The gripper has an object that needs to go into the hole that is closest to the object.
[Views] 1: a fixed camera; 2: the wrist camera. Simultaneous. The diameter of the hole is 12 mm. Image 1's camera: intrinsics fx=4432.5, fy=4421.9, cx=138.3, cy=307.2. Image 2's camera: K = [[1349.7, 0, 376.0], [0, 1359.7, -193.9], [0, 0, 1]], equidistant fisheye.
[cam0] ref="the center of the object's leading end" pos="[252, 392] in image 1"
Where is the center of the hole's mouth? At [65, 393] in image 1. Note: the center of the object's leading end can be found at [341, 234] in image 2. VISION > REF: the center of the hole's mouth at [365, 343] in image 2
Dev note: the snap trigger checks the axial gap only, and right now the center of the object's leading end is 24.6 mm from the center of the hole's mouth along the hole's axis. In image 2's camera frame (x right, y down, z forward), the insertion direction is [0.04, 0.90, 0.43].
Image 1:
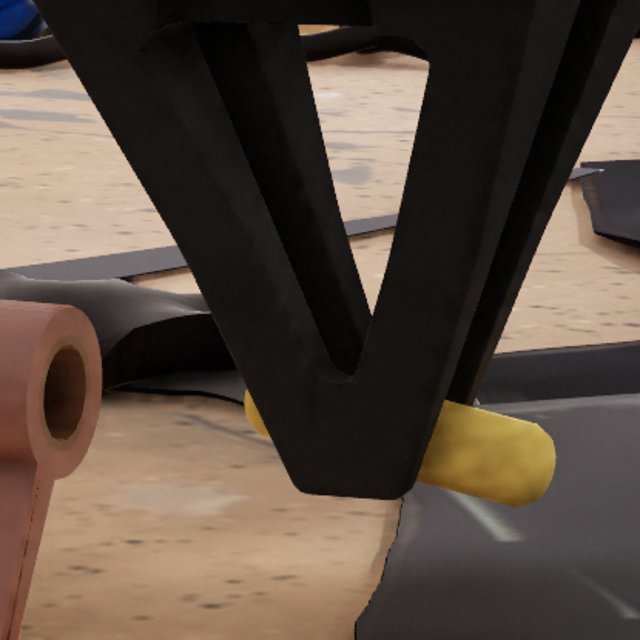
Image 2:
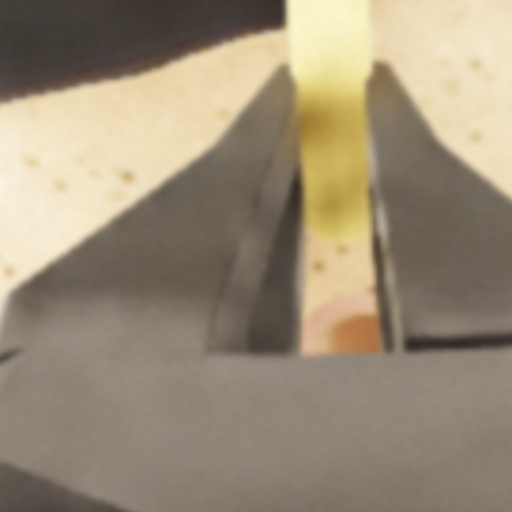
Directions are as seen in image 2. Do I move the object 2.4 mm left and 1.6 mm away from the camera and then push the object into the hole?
Not yet. That move goes the wrong way. Tilt the object's back end 9.4 deg toward the camera, pivoting on its leading end. Shift the object 2.4 mm right and 1.6 mm away from the camera. Then guide it straight in.
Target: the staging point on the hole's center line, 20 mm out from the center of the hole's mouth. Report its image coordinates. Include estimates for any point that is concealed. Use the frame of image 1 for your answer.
[210, 406]
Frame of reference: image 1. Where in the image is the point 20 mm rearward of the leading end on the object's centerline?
[401, 432]
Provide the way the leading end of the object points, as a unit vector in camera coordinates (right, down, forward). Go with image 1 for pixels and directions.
[-0.90, -0.24, 0.38]
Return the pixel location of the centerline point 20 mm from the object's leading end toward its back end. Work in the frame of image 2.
[333, 107]
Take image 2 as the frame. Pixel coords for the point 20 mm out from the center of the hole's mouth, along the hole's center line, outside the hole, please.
[359, 249]
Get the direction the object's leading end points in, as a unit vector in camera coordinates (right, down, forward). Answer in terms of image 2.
[0.04, 0.96, 0.27]
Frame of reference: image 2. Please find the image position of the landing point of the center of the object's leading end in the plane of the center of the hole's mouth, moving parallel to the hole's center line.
[350, 351]
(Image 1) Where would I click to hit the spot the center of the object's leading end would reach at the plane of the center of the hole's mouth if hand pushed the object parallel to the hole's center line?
[72, 376]
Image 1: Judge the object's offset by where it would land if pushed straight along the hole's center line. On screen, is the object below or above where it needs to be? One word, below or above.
above
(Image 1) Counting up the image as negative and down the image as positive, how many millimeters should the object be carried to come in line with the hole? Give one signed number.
+2.2 mm
